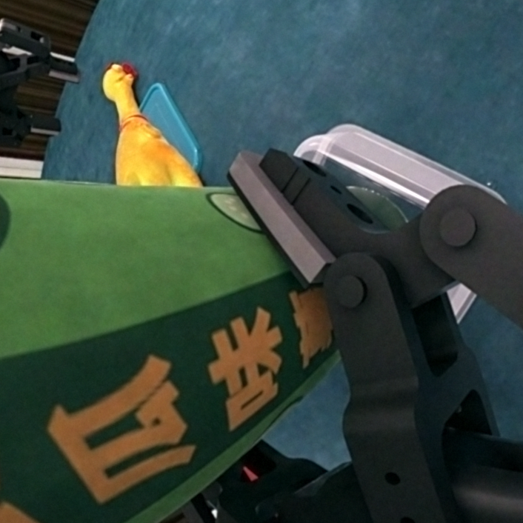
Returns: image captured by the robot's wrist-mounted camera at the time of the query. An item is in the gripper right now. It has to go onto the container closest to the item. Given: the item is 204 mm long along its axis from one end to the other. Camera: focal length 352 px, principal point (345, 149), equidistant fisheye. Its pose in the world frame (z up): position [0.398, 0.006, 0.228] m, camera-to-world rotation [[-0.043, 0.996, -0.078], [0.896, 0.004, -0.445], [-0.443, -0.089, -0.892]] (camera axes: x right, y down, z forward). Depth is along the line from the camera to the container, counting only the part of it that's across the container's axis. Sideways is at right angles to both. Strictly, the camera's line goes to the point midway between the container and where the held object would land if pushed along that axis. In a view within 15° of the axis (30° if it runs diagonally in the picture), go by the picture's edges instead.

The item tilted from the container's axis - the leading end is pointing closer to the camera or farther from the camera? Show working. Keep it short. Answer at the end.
If it were straight, the item would be seen about 27° from end-on
It's seen about 23° from end-on
Its rear end leans 27 - 23 = 4° closer to the camera, so its leading end points farther from the camera
=> farther
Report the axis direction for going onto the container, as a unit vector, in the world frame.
[0.00, 0.00, -1.00]
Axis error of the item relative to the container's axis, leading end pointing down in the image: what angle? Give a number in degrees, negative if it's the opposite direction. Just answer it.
-2
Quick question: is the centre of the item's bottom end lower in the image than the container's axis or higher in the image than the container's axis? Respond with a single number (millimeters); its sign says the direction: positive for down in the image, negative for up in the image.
1.5
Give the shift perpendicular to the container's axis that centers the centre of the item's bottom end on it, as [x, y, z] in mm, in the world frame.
[0.3, -3.9, 0.0]
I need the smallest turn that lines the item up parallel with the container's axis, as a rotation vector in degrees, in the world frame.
[5, 0, 0]
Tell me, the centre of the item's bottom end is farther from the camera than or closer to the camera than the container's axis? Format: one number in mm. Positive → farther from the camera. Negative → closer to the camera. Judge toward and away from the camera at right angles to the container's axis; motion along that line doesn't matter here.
-3.6
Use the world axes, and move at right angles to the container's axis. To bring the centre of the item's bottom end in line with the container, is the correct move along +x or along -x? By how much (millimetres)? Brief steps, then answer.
Move down in the image ≈ -1.5 mm, along [0.90, 0.44, 0.00]
Move farther from the camera ≈ 3.6 mm, along [0.44, -0.90, 0.00]
x: -1.5 × 0.9 + 3.6 × 0.44 = 0.2 mm
=> +x, 0.2 mm
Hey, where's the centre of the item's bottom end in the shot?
(353, 249)
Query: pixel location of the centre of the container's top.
(351, 247)
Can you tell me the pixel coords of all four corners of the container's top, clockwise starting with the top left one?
(302, 134), (483, 228), (404, 361), (253, 255)
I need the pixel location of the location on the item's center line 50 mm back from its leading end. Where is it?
(308, 270)
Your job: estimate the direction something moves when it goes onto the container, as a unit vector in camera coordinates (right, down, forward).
[0.44, 0.09, 0.89]
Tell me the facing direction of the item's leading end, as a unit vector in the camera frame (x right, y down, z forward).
[0.37, 0.10, 0.93]
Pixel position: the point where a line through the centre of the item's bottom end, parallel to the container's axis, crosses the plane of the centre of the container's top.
(357, 247)
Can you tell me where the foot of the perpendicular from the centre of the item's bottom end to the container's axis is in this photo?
(346, 248)
